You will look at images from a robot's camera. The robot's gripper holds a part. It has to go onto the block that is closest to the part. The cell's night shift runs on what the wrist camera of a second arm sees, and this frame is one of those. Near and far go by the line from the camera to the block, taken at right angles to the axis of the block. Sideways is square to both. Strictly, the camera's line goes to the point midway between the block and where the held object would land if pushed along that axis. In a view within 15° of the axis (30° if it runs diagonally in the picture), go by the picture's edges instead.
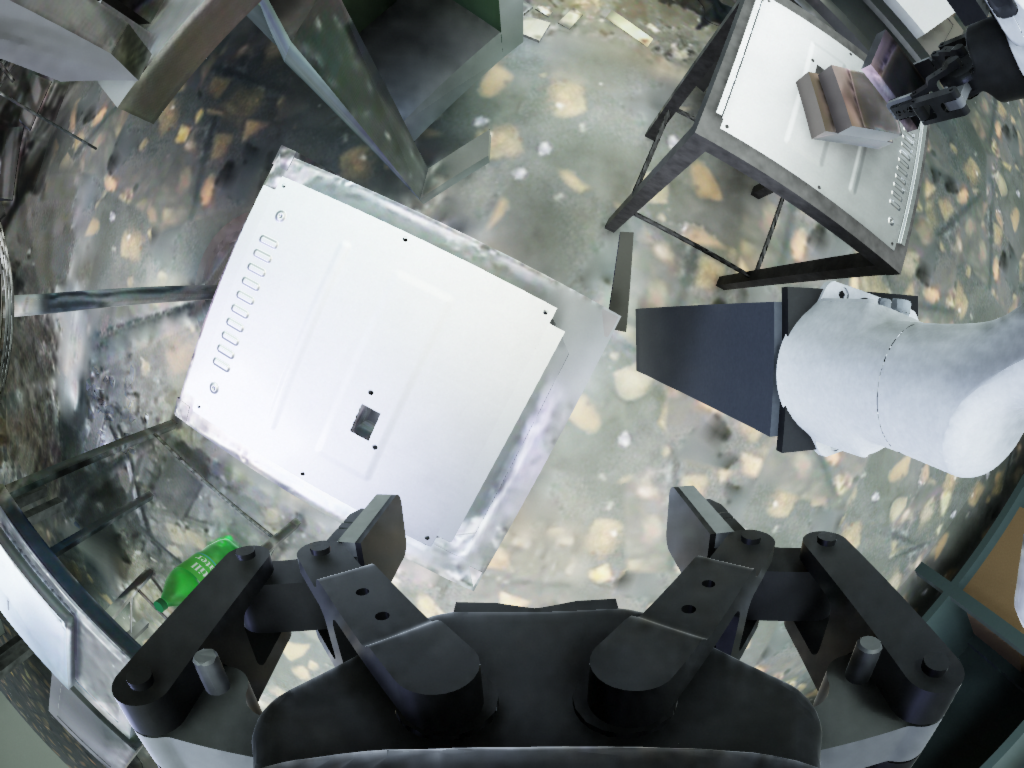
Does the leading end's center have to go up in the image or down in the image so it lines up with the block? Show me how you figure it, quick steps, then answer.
Leading end at [893, 81], block at [868, 100]
Gap along the axis ≈ 50.5 mm
Pushed straight on, it lands at [866, 97]
Its miss has a component of 4.2 px up in the image
Scale that way ≈ 0.9 px/mm
Offset = 4.2 / 0.9 = 4.7 mm
Answer: Down

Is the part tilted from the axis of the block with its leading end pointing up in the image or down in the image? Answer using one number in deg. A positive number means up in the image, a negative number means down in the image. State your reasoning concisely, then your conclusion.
Leading end at [893, 81]
10 mm back along its center line: [899, 78]
If it were straight, that would be at [898, 78]
The difference has a component of 0.8 px down in the image
At about 0.98 px/mm, that's 0.8 / 0.98 = 0.8 mm
Its rear end leans asin(0.8 / 10) = 5° that way, so its leading end points up in the image
Answer: 5

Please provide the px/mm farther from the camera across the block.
0.5

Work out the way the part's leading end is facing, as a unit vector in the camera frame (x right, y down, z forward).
[-0.05, -0.19, 0.98]

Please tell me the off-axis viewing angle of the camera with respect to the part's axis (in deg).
55 deg

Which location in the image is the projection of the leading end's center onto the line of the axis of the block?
[895, 85]
